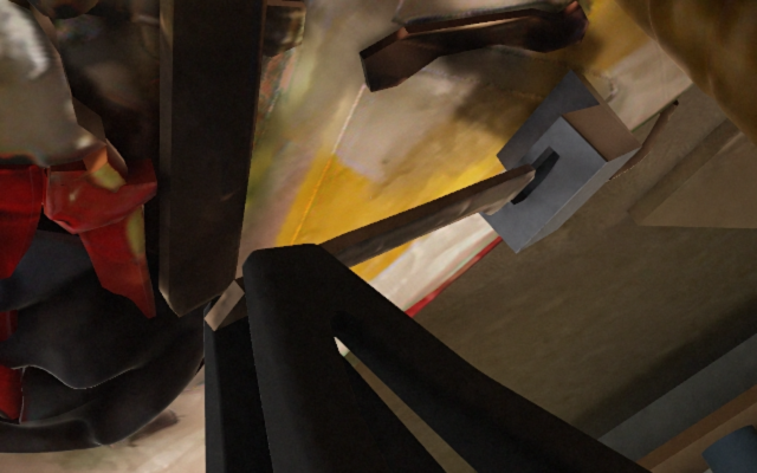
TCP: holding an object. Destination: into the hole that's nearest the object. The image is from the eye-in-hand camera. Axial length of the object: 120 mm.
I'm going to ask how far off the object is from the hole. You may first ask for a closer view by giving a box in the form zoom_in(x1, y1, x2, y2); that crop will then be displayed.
zoom_in(420, 100, 600, 280)
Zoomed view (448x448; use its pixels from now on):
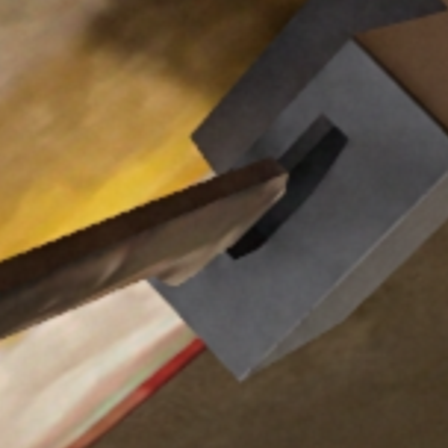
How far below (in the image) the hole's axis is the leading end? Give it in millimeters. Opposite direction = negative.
1
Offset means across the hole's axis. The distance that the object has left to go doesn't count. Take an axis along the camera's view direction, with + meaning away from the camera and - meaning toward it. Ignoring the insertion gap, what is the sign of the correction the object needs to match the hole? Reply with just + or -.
-
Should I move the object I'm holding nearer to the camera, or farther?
I should move it nearer.
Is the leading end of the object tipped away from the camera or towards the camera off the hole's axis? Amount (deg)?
0°
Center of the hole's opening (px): (280, 191)
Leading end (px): (256, 207)
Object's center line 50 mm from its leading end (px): (39, 301)
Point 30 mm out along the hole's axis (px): (164, 238)
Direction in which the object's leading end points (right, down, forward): [0.53, -0.22, 0.82]
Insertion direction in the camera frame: [0.53, -0.21, 0.82]
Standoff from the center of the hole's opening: 1 mm
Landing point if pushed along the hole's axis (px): (260, 205)
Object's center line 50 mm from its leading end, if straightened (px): (40, 296)
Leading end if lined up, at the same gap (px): (276, 193)
